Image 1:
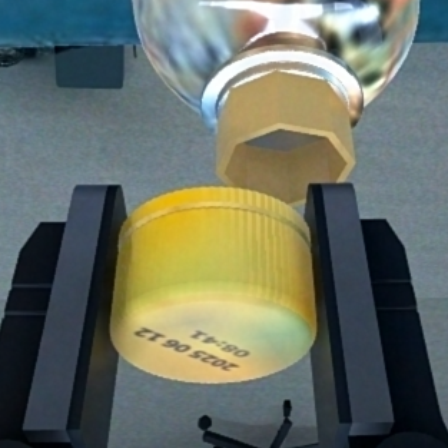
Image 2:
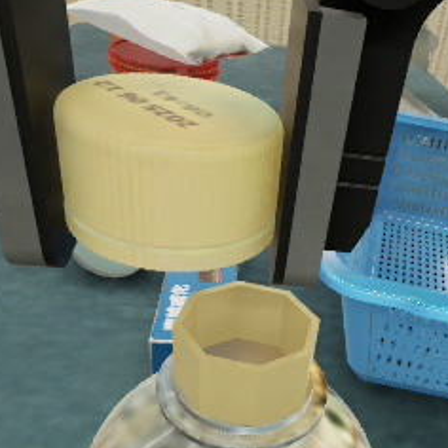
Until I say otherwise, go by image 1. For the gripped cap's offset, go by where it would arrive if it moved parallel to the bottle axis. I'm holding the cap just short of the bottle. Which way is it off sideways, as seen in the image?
Left.

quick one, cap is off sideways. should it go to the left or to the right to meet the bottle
to the right

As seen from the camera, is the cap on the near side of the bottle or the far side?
near

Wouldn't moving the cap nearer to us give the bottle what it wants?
No
